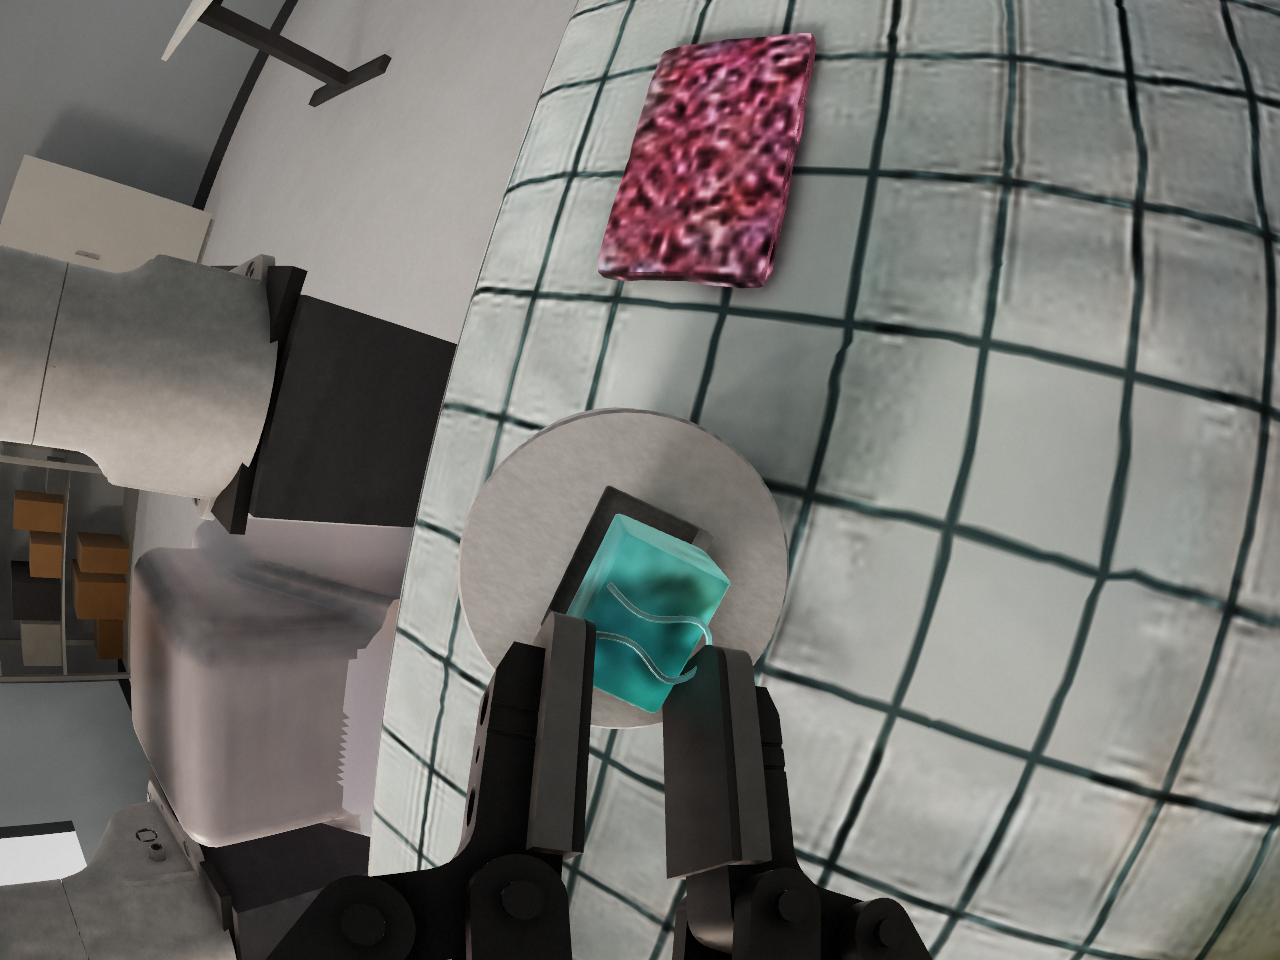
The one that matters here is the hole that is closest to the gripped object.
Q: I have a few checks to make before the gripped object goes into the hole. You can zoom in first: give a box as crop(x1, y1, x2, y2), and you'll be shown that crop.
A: crop(480, 460, 890, 870)
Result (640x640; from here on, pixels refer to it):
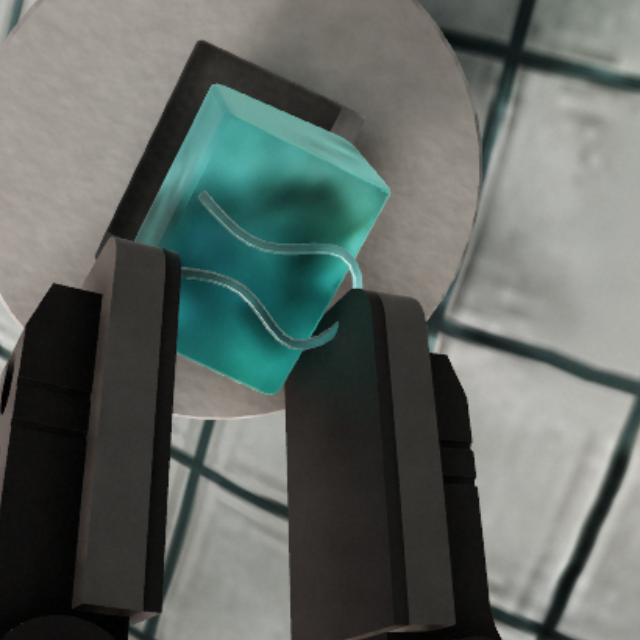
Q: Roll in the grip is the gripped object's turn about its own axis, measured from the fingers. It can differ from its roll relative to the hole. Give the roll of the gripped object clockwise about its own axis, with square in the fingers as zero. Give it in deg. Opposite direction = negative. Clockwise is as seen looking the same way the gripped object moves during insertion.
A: +8
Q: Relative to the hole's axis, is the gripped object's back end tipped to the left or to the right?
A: Right
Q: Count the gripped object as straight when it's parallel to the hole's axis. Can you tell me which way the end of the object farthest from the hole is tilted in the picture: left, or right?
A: Right
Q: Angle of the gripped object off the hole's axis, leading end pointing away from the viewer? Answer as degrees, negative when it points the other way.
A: -6
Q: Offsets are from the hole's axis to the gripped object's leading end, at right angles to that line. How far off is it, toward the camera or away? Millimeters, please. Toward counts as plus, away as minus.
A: -1.8 mm
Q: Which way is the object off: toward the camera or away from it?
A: Away from the camera, 1.8 mm.
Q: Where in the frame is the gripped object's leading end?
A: [232, 207]
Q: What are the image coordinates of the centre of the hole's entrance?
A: [229, 189]
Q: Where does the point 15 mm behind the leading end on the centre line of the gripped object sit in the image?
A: [253, 258]
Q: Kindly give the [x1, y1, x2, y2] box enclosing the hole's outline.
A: [92, 37, 367, 327]
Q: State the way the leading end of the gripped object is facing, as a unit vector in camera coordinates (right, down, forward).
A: [-0.17, -0.21, 0.96]
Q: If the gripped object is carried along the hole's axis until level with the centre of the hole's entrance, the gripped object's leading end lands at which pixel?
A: [231, 202]
